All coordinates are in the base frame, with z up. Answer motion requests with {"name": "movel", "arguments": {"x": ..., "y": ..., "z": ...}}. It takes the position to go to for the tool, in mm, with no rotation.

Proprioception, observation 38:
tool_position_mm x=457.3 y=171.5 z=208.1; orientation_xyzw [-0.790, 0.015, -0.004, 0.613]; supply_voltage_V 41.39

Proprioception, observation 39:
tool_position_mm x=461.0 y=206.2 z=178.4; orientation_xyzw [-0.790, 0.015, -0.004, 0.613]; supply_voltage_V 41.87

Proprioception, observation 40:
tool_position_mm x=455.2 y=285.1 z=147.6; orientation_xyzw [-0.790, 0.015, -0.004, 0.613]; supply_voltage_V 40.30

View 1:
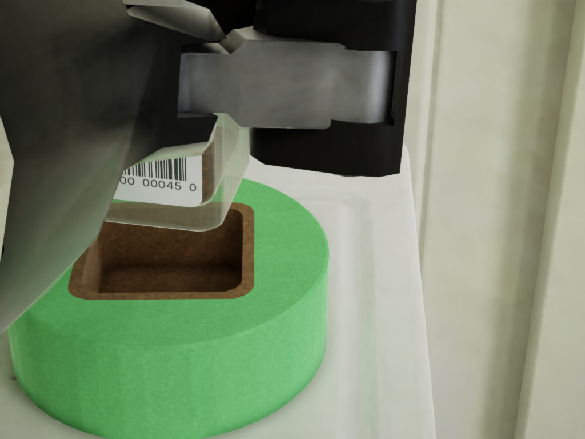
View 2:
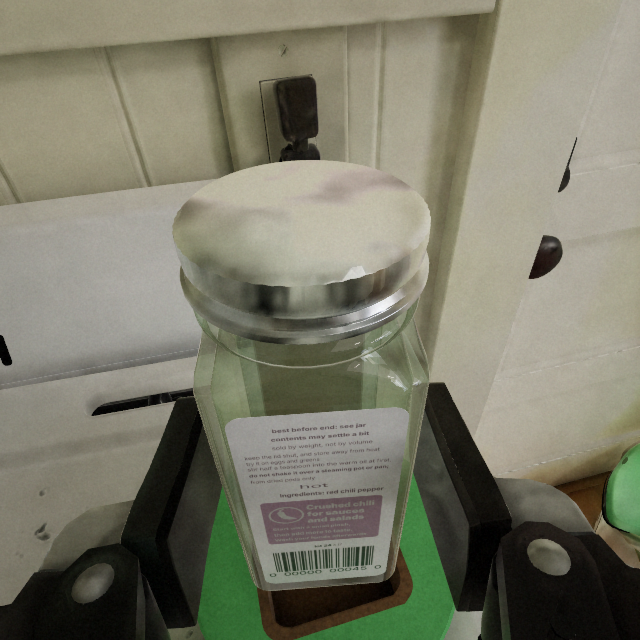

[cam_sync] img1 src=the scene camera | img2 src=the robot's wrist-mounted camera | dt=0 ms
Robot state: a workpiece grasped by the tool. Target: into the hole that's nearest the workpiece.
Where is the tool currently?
x=455.2 y=285.1 z=147.6
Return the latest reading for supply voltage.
40.30 V
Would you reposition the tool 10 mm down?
{"name": "movel", "arguments": {"x": 455.2, "y": 285.1, "z": 137.6}}
